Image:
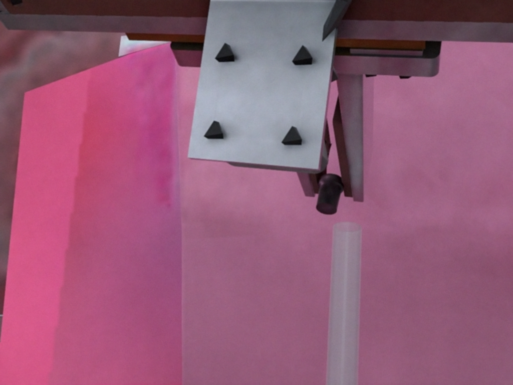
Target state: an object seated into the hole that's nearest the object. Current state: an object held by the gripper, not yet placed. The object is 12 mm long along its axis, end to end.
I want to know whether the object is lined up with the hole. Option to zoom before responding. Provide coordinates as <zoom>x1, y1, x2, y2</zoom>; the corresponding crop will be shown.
<zoom>280, 160, 390, 270</zoom>
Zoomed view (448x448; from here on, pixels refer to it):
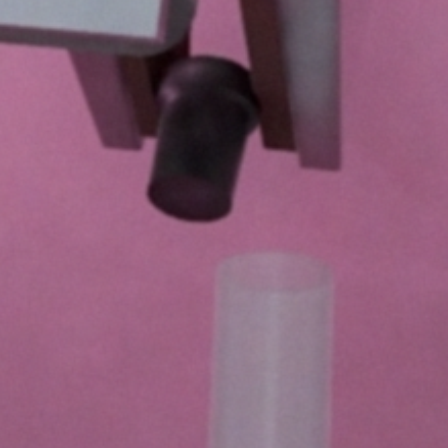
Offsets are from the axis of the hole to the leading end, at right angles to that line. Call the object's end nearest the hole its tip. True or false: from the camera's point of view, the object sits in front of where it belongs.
True
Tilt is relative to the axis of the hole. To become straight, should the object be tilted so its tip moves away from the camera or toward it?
It should be tilted so its tip moves away from the camera.
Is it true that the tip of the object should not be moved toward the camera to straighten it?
Yes
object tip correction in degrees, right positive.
7
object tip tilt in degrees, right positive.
-7
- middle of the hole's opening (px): [274, 273]
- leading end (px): [189, 199]
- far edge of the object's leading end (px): [188, 222]
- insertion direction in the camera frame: [-0.09, 0.91, -0.39]
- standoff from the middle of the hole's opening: 3 mm
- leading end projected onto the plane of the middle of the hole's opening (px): [187, 239]
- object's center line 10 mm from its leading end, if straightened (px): [195, 86]
